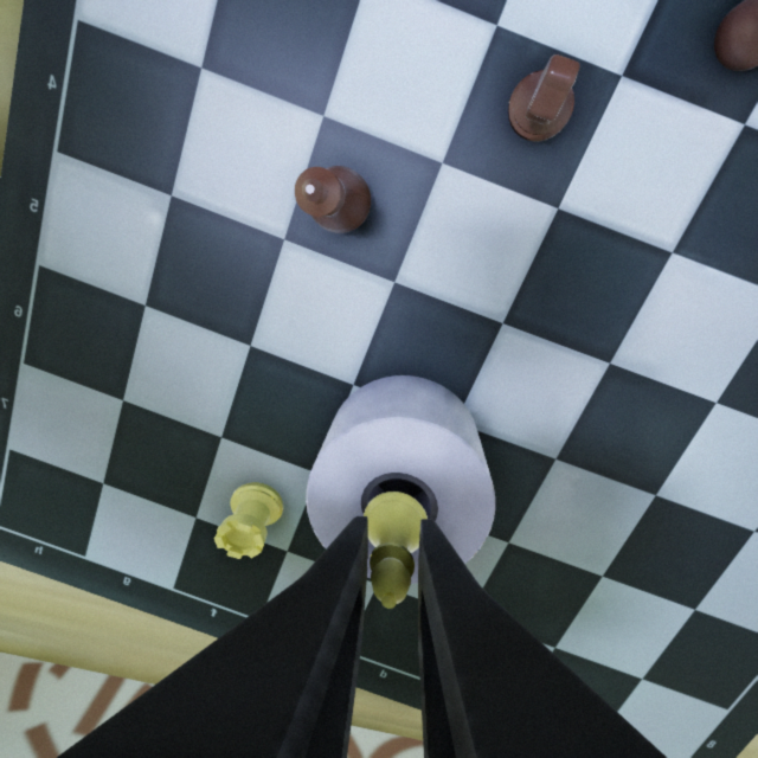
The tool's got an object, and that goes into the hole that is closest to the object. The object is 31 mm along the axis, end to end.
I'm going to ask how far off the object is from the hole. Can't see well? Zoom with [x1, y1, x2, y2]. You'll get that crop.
[260, 450, 480, 670]
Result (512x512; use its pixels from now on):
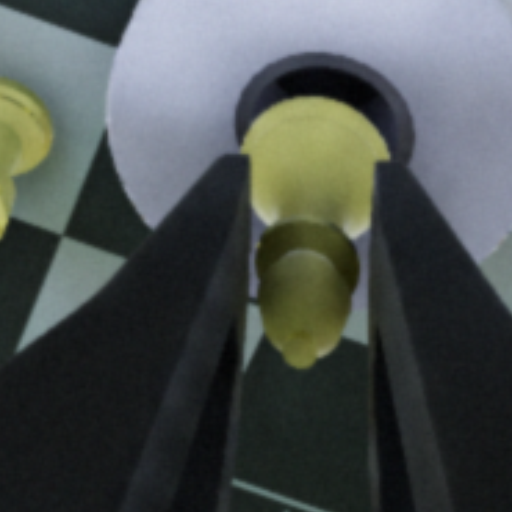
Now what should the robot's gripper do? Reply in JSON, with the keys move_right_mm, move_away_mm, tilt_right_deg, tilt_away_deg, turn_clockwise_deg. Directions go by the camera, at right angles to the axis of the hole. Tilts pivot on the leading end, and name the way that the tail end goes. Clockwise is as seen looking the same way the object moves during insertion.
{"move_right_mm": 0.7, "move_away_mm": 0.2, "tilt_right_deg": -1, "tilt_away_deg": 6, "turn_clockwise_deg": 0}
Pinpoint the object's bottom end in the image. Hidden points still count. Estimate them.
(315, 163)
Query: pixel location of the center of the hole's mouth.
(324, 131)
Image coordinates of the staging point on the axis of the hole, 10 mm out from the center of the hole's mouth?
(320, 181)
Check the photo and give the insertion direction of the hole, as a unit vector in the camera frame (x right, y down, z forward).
[0.08, -0.29, 0.95]
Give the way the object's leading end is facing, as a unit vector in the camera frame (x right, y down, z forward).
[0.05, -0.20, 0.98]
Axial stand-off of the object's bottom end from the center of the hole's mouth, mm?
7 mm
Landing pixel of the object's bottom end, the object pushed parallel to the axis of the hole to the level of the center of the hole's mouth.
(318, 129)
